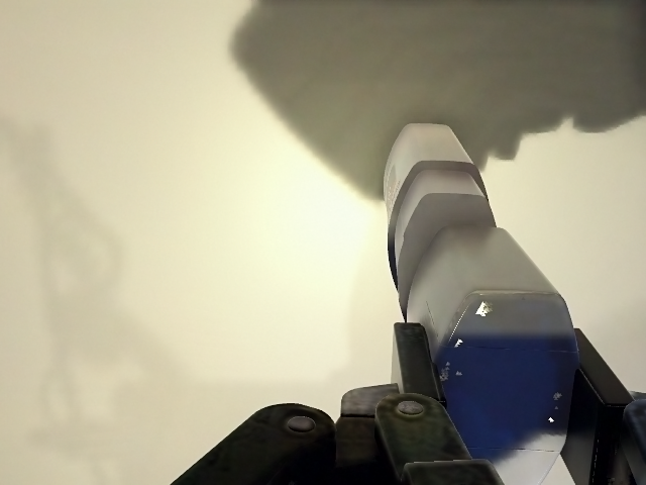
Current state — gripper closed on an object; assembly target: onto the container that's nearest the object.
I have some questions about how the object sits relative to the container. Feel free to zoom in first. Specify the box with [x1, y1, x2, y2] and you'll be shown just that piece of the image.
[210, 85, 610, 485]
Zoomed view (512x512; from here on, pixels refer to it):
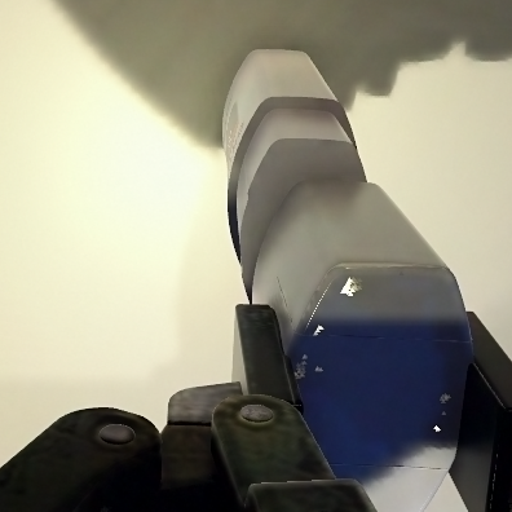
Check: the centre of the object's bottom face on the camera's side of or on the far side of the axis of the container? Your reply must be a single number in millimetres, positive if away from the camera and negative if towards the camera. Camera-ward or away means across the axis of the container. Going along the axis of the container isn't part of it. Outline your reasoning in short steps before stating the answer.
Leading end at (327, 290), container at (304, 237)
Gap along the axis ≈ 1.9 mm
Pushed straight on, it lands at (325, 286)
Its miss has a component of 52.3 px away from the camera
Scale that way ≈ 4.69 px/mm
Offset = 52.3 / 4.69 = 11.2 mm
Final answer: 11.2
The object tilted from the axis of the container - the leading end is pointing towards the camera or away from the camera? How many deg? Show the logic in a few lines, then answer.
Leading end at (327, 290)
30 mm back along its center line: (357, 360)
If it were straight, that would be at (347, 359)
The difference has a component of 3.0 px away from the camera
At about 5.36 px/mm, that's 3.0 / 5.36 = 0.6 mm
Its back end leans asin(0.6 / 30) = 1° that way, so its leading end points towards the camera
Final answer: 1° towards
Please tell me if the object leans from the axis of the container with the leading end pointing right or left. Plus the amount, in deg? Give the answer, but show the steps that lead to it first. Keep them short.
Leading end at (327, 290)
30 mm back along its center line: (357, 360)
If it were straight, that would be at (347, 359)
The difference has a component of 8.8 px right
At about 6.02 px/mm, that's 8.8 / 6.02 = 1.5 mm
Its back end leans asin(1.5 / 30) = 3° that way, so its leading end points left
Final answer: 3° left
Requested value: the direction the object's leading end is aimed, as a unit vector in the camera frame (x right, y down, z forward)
[0.01, -0.31, 0.95]
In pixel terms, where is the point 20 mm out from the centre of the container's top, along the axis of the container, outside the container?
(315, 276)
